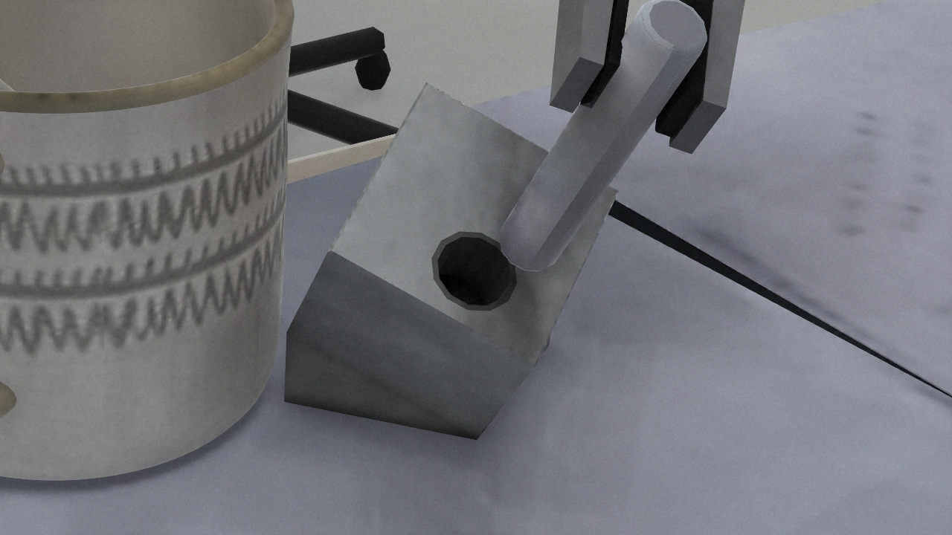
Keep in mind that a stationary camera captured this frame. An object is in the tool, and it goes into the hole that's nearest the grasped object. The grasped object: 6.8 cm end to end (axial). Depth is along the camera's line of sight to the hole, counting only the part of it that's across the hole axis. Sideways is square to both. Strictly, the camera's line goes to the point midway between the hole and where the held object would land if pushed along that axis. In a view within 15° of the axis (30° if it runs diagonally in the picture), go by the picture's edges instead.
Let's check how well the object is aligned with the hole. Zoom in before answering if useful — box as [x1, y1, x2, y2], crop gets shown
[360, 120, 600, 360]
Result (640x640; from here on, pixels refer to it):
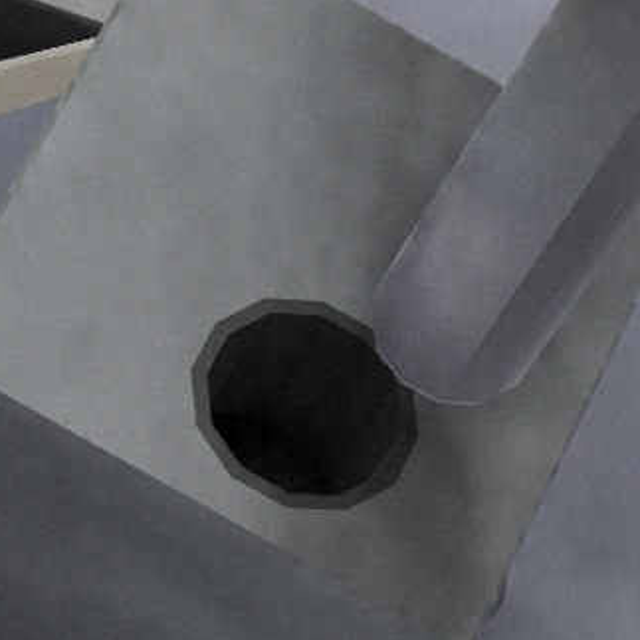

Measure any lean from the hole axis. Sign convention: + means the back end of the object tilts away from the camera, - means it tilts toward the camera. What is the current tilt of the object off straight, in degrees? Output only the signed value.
+5

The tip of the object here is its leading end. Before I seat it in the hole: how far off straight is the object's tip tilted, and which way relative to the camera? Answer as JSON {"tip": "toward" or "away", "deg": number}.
{"tip": "toward", "deg": 5}

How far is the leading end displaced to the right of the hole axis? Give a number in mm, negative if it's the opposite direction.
5.5

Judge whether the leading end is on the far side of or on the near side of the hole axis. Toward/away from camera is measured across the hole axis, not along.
Far side

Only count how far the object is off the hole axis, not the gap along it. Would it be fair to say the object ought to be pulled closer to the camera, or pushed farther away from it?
pulled
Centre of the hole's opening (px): (305, 403)
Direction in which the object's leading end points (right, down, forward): [-0.32, 0.51, 0.80]
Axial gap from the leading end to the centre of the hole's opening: 10.8 mm
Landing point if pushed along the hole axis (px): (395, 408)
